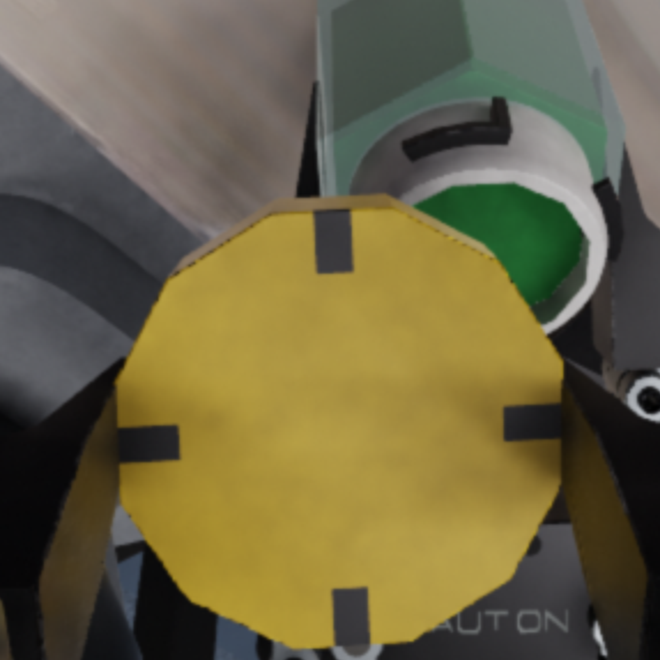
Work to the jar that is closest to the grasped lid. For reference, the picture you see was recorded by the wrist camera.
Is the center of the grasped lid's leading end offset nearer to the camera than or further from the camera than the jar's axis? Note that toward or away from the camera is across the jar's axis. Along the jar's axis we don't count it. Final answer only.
Nearer
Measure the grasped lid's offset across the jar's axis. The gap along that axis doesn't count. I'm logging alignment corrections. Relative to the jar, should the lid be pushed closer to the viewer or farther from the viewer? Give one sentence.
It should be pushed farther from the viewer.
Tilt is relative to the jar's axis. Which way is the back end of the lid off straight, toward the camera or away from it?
Toward the camera, by 33°.
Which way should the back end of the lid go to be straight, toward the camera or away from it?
Away from the camera, by 33°.
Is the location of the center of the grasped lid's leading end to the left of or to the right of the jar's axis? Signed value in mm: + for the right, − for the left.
-24.5
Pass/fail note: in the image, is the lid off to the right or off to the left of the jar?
Off to the left
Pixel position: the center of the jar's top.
[480, 268]
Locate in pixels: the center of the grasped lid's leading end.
[340, 396]
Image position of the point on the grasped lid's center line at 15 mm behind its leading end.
[342, 426]
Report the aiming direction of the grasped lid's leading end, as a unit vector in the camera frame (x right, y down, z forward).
[-0.05, -0.11, 0.99]
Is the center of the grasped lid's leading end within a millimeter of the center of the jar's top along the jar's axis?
No
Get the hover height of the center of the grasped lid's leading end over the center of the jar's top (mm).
33.0 mm
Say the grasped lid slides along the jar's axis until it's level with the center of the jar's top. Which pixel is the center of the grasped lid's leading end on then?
[338, 251]
